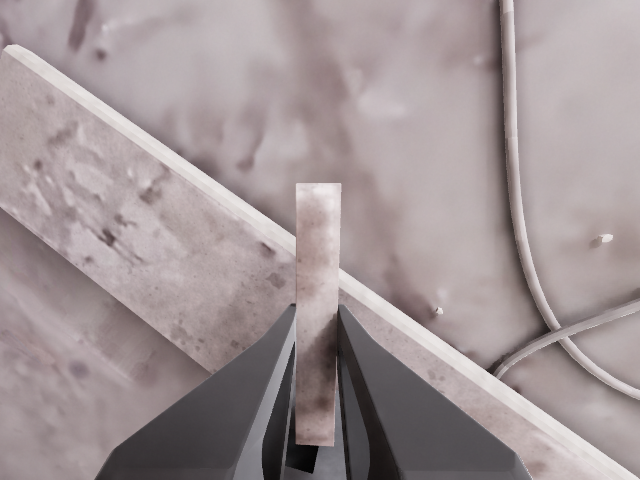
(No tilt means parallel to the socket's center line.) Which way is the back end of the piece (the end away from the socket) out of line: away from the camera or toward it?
Away from the camera

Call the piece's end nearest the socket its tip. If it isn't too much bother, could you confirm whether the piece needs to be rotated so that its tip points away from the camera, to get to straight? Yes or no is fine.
Yes

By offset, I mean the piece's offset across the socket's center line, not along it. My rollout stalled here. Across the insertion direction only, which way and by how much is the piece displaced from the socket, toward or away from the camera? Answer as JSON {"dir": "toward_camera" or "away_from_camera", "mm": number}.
{"dir": "away_from_camera", "mm": 2.8}

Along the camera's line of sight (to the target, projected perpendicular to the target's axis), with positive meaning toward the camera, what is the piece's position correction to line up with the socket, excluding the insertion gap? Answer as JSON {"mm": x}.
{"mm": 2.8}

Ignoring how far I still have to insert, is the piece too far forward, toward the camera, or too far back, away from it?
It's too far back.

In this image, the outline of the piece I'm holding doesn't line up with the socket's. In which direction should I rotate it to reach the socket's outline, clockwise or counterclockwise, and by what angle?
Clockwise, 9°.

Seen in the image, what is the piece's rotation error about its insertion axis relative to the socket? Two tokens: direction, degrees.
anticlockwise 9

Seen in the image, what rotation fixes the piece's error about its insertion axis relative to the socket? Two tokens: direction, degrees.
clockwise 9

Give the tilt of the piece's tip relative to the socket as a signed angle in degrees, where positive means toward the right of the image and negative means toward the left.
+6°

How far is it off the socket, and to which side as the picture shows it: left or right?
6.7 mm to the right
